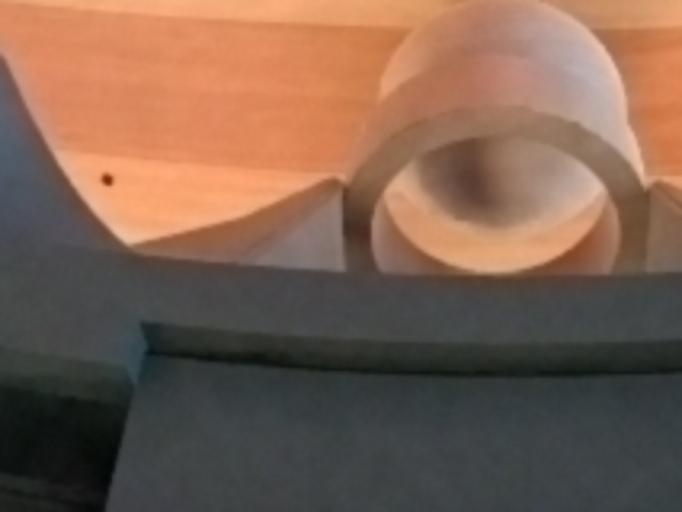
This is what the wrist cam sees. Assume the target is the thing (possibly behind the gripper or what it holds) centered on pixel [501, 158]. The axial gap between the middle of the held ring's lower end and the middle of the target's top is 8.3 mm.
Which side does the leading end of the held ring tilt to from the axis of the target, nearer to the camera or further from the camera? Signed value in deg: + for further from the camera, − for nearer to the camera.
-10
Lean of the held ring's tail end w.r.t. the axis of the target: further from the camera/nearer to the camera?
further
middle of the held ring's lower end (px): (495, 182)
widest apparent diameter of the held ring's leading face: 291 px
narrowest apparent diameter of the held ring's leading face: 240 px
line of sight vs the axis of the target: 20°
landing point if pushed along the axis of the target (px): (495, 162)
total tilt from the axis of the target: 10°
